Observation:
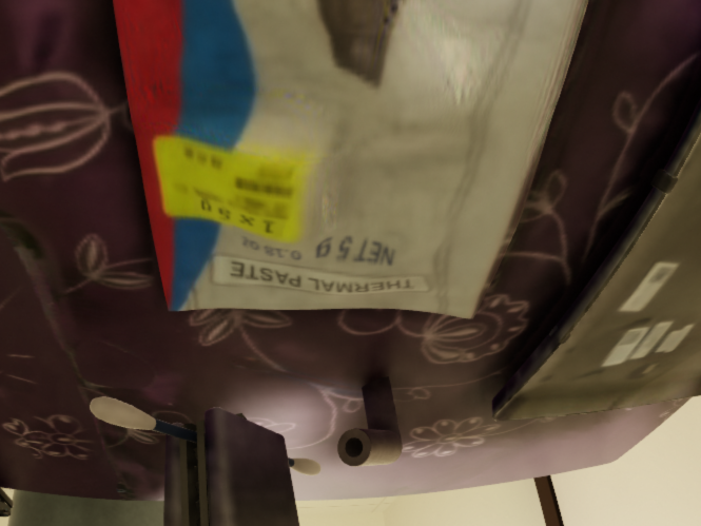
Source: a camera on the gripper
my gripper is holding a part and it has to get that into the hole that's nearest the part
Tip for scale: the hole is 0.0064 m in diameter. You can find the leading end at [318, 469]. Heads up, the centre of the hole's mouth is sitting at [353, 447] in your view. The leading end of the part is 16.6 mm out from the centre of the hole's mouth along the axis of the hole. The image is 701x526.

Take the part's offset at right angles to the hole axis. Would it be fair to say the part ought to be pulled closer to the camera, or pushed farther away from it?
pulled

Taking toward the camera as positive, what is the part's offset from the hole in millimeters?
-3 mm

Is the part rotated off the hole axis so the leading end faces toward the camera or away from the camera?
Away

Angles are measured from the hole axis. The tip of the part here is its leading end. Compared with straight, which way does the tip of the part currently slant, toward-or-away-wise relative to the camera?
Away from the camera

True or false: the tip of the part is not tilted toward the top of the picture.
True

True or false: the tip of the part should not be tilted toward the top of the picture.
False

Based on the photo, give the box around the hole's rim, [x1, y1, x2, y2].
[345, 437, 362, 457]

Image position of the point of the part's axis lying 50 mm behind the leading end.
[204, 439]

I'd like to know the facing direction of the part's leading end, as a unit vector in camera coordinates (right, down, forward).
[0.59, 0.42, 0.69]

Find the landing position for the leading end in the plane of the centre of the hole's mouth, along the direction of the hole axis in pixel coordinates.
[345, 467]
